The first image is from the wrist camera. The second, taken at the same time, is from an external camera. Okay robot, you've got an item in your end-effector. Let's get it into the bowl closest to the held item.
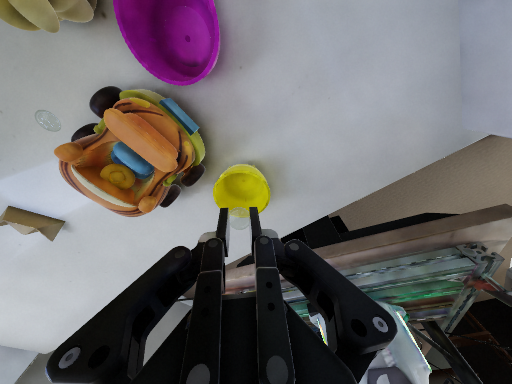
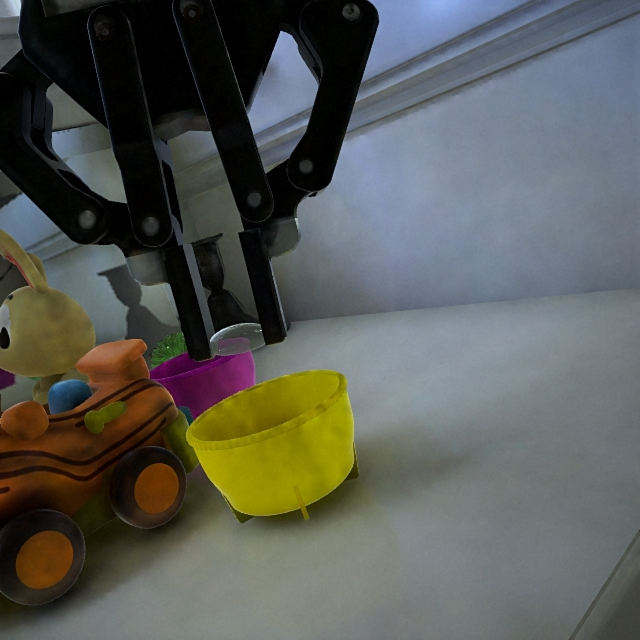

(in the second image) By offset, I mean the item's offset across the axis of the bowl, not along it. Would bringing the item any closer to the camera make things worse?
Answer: Yes
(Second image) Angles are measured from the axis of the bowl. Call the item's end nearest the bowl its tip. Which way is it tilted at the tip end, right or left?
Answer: left
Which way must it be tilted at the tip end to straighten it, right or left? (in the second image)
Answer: right
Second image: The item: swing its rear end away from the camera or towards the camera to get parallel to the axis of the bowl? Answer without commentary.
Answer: towards
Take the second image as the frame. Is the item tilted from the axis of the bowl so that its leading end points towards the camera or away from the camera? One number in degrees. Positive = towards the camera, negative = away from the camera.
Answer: 24.2
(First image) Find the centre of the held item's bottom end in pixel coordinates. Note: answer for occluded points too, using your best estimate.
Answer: (239, 217)
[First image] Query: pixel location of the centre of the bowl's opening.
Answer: (241, 196)
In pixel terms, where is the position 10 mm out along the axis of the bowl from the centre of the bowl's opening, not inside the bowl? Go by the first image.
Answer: (241, 202)
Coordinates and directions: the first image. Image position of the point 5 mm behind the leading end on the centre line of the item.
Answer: (239, 219)
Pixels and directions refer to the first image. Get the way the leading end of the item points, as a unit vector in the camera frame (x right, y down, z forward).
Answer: [-0.09, -0.16, 0.98]
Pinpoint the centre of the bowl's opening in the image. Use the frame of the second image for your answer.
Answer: (265, 403)
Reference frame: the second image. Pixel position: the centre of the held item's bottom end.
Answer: (241, 347)
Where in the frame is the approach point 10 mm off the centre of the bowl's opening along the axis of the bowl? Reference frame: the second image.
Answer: (256, 377)
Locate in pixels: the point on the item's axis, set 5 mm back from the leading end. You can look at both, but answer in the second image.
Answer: (238, 333)
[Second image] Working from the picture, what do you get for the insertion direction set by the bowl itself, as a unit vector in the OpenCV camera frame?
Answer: [0.31, 0.93, 0.19]
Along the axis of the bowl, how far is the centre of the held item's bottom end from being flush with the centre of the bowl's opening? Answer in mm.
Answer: 23 mm
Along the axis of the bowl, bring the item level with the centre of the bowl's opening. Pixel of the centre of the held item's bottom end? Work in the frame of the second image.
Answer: (264, 410)
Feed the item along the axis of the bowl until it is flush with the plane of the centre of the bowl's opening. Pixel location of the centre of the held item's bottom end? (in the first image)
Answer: (241, 202)
